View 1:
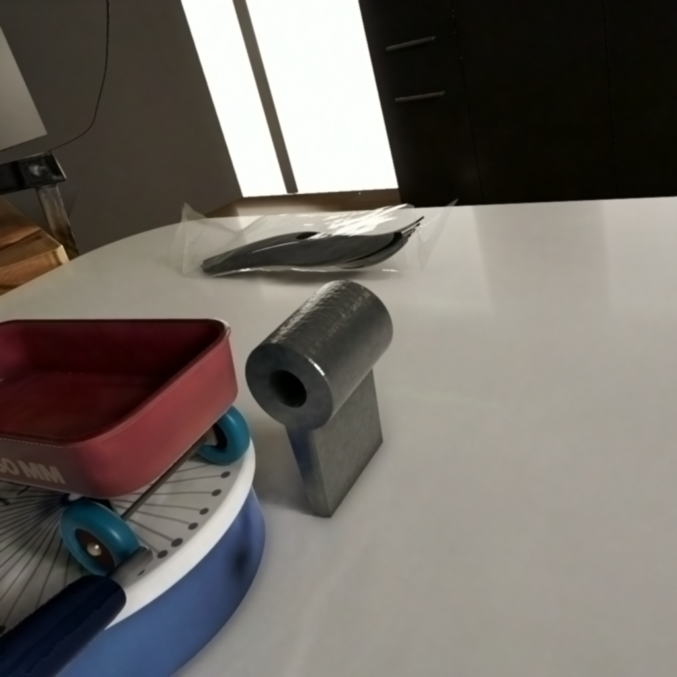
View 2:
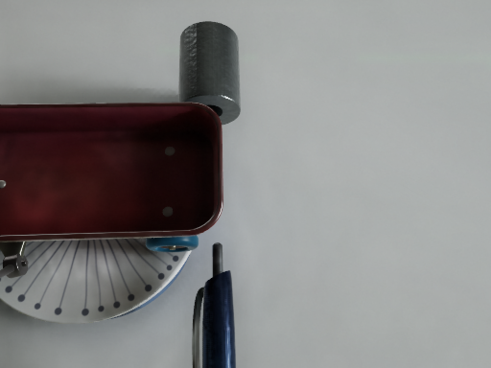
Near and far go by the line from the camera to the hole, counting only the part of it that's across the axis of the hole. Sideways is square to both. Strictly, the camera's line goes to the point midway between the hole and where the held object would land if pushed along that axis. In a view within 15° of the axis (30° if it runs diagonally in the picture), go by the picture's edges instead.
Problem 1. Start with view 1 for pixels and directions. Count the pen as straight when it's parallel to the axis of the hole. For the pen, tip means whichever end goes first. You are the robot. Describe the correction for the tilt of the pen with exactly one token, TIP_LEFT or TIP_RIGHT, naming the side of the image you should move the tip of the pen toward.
TIP_LEFT
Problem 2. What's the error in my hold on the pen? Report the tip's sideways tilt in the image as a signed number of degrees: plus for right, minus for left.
6°
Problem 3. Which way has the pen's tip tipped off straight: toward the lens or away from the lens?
Away from the lens, by 5°.
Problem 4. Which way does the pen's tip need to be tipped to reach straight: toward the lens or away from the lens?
Toward the lens, by 5°.
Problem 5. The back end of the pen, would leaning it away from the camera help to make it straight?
Yes
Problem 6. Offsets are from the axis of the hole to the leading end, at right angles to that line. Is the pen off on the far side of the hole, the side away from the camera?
No
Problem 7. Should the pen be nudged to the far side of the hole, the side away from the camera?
Yes
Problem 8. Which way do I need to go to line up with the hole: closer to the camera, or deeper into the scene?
Deeper into the scene.
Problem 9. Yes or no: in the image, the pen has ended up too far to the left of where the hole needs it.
No
